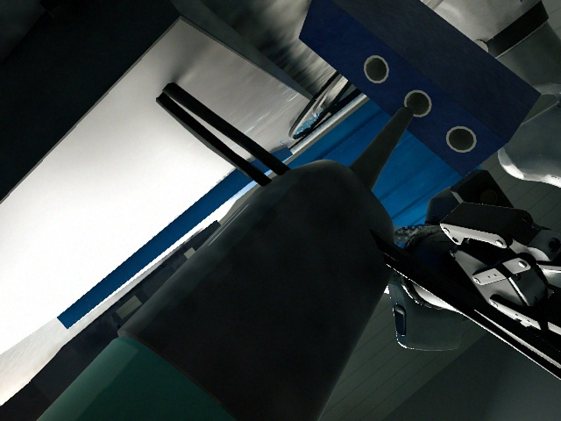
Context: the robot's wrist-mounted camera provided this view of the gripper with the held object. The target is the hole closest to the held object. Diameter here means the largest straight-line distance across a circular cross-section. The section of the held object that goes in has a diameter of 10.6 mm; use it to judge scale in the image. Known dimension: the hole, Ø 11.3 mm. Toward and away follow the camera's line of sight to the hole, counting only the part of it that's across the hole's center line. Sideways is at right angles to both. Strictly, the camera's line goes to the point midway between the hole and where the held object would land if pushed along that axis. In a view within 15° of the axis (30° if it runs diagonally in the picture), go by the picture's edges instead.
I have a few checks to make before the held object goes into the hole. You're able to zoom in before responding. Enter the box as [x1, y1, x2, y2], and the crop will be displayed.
[350, 70, 450, 170]
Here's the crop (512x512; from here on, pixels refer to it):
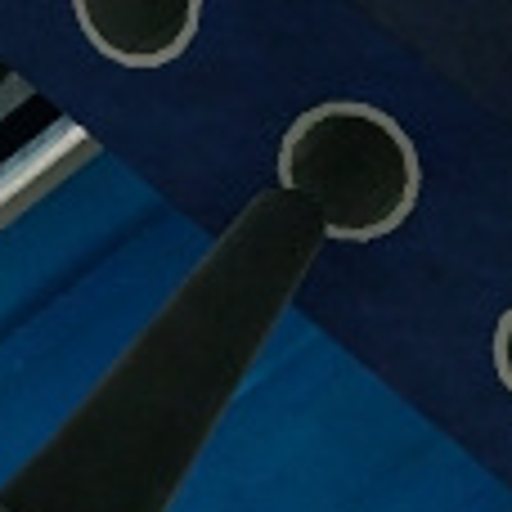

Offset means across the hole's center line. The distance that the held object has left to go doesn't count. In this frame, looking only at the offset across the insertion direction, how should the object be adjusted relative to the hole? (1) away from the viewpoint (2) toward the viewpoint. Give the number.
2

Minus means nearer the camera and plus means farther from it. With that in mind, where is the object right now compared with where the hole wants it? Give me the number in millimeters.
+3 mm

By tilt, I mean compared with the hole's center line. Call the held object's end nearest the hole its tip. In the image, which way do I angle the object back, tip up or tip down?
Tip down

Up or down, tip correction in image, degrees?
Down 7°

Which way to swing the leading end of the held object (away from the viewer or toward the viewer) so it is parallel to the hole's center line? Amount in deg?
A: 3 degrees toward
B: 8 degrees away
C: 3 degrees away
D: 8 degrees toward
A

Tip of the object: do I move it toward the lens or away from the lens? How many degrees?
Toward the lens, 3°
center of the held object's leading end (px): [285, 224]
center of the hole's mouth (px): [347, 172]
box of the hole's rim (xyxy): [290, 114, 406, 228]
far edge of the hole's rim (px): [306, 209]
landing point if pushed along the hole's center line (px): [324, 188]
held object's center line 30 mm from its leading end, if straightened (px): [117, 379]
